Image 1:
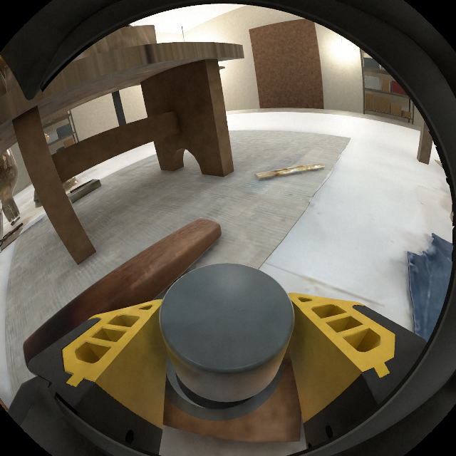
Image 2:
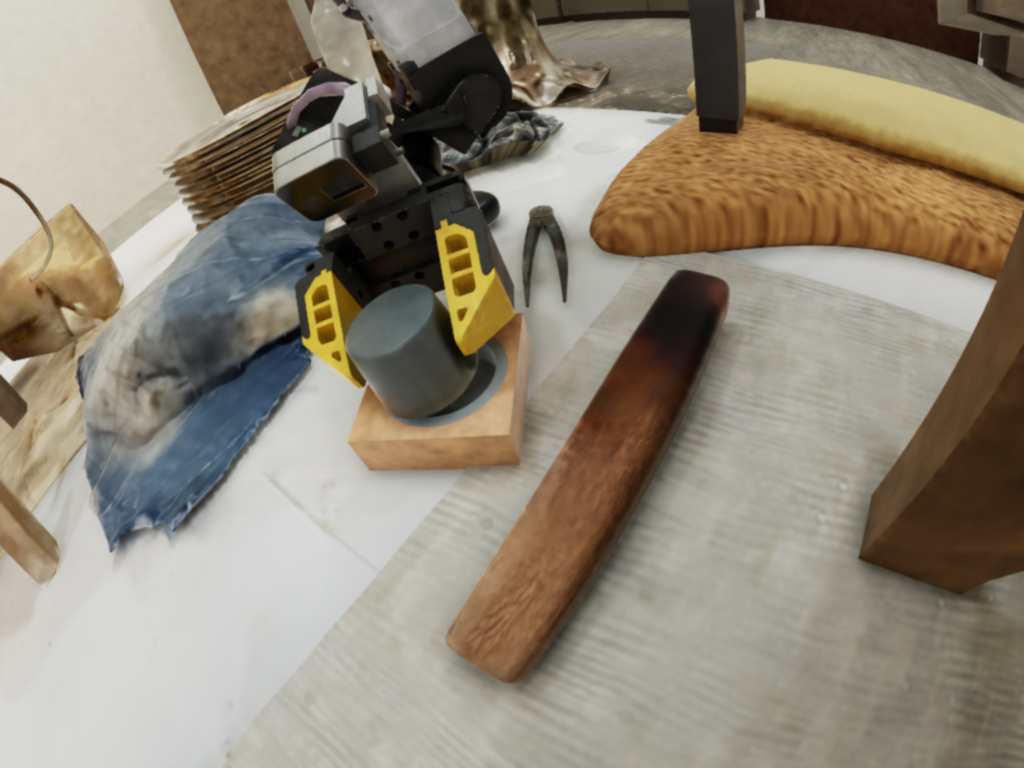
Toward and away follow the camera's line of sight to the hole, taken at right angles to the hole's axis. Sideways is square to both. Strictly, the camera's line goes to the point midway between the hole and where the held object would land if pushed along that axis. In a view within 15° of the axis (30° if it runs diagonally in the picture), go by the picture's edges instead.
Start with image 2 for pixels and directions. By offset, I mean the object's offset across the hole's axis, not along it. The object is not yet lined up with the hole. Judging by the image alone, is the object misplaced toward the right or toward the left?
Toward the left

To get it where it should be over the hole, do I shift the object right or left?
right

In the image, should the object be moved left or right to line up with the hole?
Right

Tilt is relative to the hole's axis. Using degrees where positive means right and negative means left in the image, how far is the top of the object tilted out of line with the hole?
-9°
